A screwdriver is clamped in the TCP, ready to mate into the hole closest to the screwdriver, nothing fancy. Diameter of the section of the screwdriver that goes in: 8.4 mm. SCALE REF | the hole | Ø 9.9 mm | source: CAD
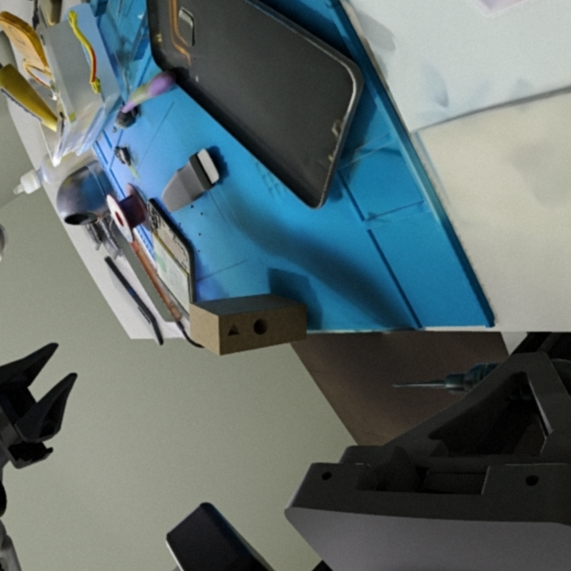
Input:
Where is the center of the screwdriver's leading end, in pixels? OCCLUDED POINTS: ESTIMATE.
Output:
(391, 385)
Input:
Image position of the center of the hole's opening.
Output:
(260, 326)
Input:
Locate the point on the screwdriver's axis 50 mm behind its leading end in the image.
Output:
(500, 381)
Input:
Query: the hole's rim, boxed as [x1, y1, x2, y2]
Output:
[253, 318, 267, 334]
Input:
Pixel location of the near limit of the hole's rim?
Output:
(254, 323)
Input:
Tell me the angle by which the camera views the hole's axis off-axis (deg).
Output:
32 degrees
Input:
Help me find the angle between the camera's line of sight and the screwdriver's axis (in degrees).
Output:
58 degrees
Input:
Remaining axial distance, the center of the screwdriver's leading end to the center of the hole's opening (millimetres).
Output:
113.3 mm
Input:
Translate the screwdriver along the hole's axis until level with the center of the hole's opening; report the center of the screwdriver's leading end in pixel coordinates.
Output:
(259, 330)
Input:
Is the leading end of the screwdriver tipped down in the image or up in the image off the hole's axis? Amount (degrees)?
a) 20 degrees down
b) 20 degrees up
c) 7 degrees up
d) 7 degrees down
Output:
a
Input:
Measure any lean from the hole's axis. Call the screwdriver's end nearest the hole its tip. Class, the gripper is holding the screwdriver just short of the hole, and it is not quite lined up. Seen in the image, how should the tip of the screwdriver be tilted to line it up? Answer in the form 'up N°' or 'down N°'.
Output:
up 20°
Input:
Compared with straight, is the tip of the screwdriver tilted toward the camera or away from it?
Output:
The tip is tilted 8° toward the camera.
